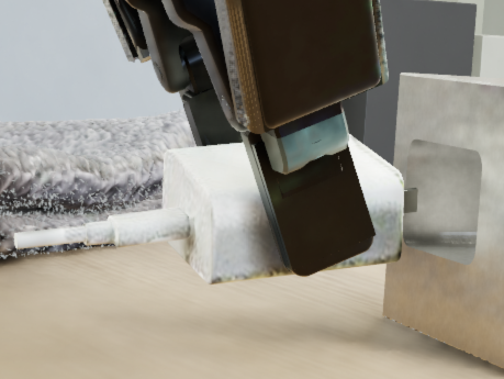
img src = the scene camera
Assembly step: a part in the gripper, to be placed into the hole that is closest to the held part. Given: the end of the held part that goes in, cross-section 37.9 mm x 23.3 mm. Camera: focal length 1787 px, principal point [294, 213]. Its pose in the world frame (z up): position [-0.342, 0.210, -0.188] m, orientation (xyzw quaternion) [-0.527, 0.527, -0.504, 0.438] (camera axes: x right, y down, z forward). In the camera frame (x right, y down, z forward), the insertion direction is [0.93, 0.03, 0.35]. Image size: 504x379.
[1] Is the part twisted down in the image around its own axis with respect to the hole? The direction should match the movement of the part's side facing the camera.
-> Yes
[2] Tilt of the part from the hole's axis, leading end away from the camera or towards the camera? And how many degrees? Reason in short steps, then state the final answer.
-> If it were straight, the part would be seen about 66° from end-on
It's seen about 67° from end-on
Its tail end leans 67 - 66 = 1° away from the camera, so its leading end points towards the camera
Final answer: Towards, 1°
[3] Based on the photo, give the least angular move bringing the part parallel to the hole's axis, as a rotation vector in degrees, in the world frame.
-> [7, 2, 0]
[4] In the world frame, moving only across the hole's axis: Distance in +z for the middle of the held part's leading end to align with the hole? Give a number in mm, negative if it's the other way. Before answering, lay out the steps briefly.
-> Move down in the image ≈ 1.8 mm, along [-0.10, -0.03, -0.99]
Move away from the camera ≈ -9.5 mm, along [0.95, 0.29, -0.10]
z: 1.8 × -0.99 + -9.5 × -0.1 = -0.8 mm
Final answer: -0.8
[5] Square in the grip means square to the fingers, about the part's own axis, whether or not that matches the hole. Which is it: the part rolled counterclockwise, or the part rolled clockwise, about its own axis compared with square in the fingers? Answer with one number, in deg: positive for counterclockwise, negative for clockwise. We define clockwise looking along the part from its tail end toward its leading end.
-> -5
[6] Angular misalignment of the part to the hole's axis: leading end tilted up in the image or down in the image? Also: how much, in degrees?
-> Up, 8°
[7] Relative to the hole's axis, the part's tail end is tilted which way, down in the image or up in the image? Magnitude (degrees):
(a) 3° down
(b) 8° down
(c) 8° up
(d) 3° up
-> b
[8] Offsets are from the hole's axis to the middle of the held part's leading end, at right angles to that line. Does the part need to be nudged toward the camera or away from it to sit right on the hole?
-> Toward it
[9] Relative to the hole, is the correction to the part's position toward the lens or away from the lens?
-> Toward the lens
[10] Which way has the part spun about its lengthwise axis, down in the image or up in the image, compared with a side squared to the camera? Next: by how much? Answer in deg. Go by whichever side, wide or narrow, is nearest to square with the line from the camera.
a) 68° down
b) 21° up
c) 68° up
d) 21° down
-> d
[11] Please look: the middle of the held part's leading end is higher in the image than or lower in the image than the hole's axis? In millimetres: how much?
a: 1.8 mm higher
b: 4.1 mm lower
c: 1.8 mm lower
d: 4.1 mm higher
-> a
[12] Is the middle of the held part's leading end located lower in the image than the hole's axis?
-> No
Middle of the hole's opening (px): [440, 200]
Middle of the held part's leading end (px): [406, 191]
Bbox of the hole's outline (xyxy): [401, 137, 483, 268]
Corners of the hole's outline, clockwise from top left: [409, 137], [483, 152], [474, 268], [401, 244]
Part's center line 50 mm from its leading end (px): [212, 213]
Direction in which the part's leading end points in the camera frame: [0.94, -0.10, 0.33]
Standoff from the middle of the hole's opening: 4.9 mm
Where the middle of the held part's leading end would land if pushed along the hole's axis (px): [424, 192]
